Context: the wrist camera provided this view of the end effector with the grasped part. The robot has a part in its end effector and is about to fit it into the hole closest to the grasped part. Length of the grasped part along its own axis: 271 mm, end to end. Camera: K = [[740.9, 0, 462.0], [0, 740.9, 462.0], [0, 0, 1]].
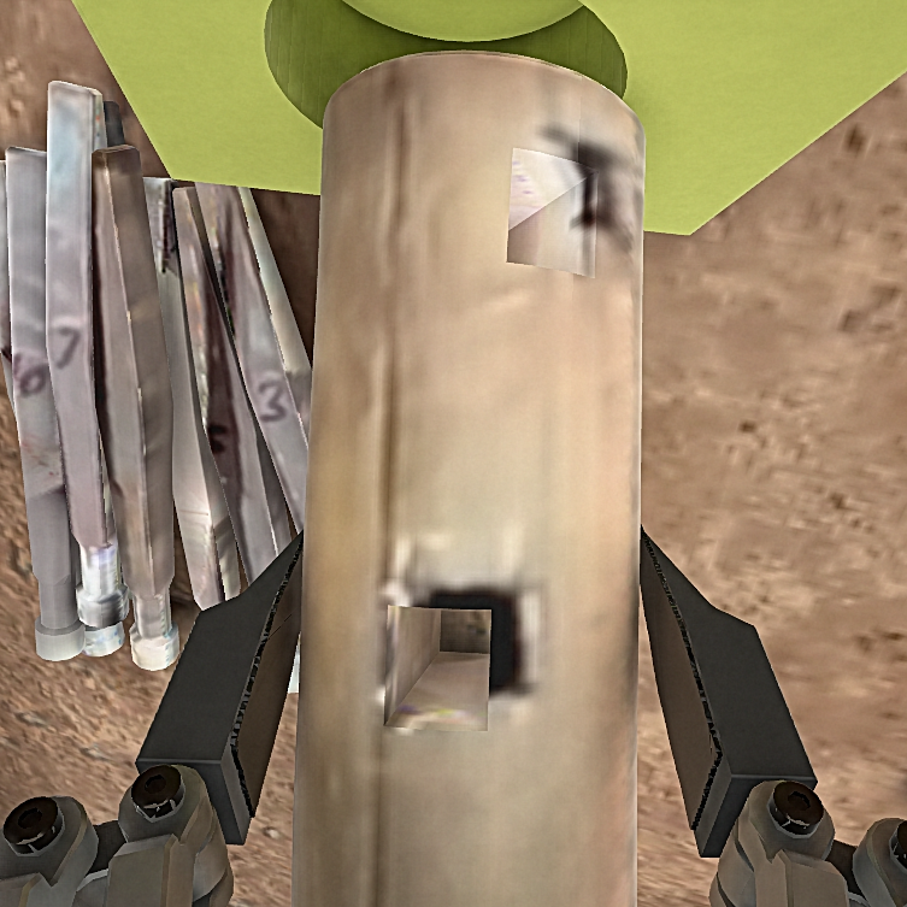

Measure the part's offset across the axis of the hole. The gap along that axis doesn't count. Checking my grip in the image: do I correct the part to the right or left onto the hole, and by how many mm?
Left, 8 mm
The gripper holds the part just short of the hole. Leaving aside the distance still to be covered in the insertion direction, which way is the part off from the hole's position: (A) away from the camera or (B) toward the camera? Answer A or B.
A
